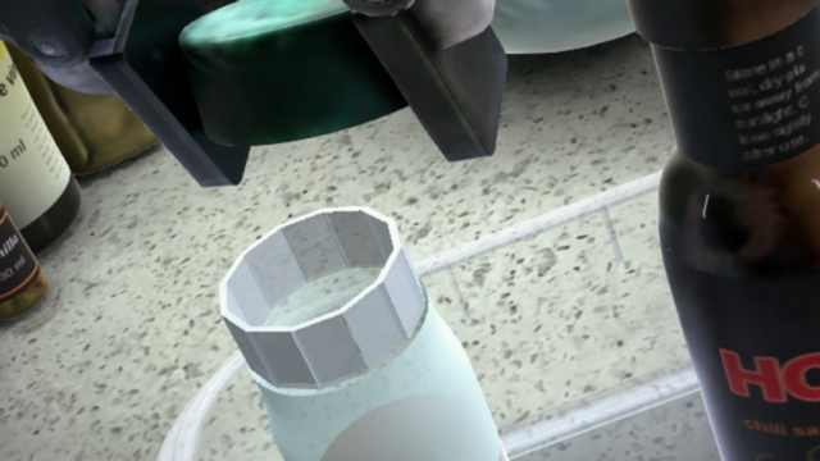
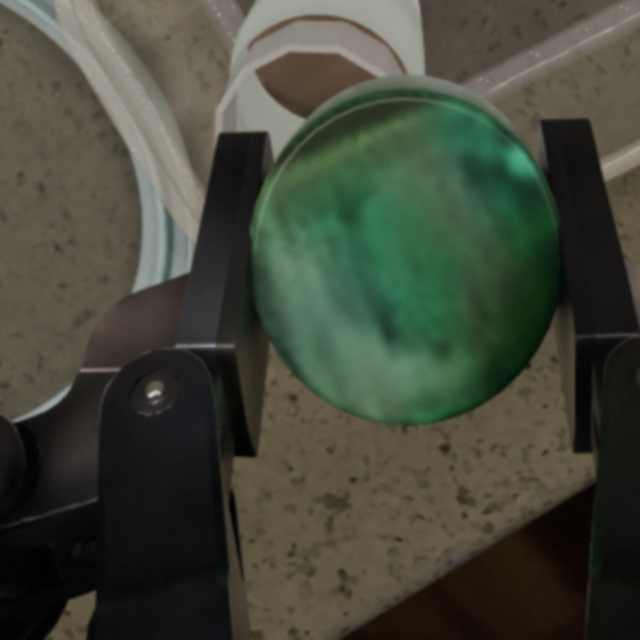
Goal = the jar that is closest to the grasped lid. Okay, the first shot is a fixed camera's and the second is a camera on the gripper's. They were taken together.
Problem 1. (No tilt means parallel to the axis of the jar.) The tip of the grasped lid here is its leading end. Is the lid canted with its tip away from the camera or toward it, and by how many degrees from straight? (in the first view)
Tip toward the camera, 12.5°
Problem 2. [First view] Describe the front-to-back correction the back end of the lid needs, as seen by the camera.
Leaning toward the camera
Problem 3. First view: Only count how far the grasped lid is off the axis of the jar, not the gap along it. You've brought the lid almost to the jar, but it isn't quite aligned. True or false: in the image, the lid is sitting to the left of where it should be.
False
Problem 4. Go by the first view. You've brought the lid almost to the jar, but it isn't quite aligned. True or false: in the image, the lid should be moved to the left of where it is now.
True
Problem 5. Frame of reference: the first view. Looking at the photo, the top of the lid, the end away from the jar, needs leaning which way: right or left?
left
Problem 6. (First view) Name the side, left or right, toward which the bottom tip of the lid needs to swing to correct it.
right
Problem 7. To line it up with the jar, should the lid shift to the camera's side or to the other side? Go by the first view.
the other side
